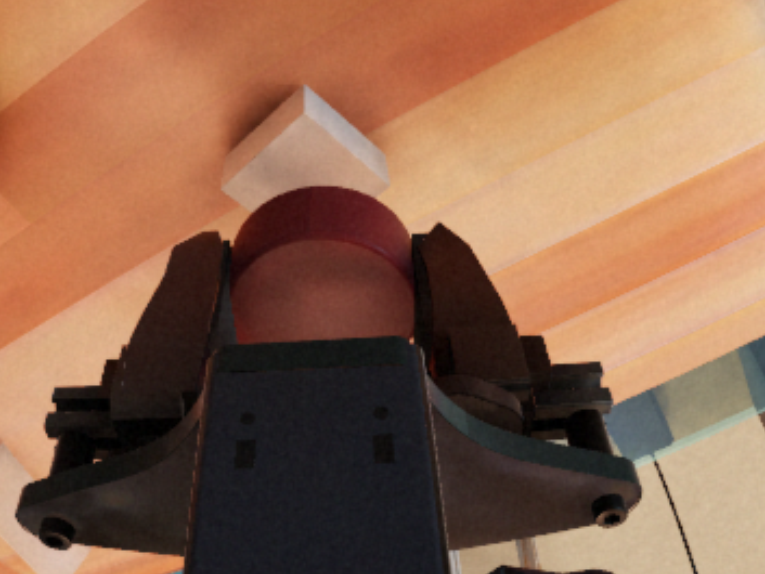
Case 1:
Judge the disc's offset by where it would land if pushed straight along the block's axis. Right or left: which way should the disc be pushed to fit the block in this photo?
It should be pushed to the left.
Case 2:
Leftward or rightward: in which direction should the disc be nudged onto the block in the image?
Leftward
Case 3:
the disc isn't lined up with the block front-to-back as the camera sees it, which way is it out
back, away from the camera
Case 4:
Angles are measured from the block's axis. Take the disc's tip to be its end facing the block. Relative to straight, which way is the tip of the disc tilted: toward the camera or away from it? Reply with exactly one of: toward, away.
away
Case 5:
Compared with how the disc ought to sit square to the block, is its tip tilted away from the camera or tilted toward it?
Away from the camera
